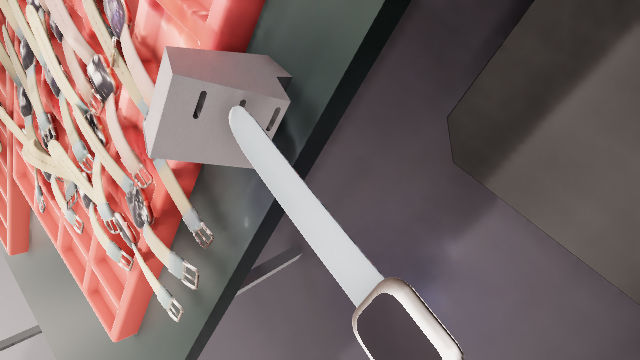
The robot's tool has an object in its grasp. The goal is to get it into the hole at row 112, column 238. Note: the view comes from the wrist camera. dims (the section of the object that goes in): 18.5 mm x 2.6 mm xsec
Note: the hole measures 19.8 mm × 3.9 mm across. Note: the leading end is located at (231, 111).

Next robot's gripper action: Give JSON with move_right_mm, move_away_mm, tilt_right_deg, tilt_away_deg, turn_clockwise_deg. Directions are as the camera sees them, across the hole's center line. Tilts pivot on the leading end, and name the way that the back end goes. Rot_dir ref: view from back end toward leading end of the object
{"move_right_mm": 3.8, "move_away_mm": 8.1, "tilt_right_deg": -10, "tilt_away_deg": -5, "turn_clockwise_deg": -1}

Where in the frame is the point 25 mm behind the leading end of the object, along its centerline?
(250, 137)

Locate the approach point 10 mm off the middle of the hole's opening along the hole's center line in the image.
(243, 122)

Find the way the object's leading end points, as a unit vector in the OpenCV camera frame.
[-0.55, -0.67, 0.51]

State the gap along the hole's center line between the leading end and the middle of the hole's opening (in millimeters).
6.8

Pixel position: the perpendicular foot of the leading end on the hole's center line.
(241, 119)

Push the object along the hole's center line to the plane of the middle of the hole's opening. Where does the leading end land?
(228, 104)
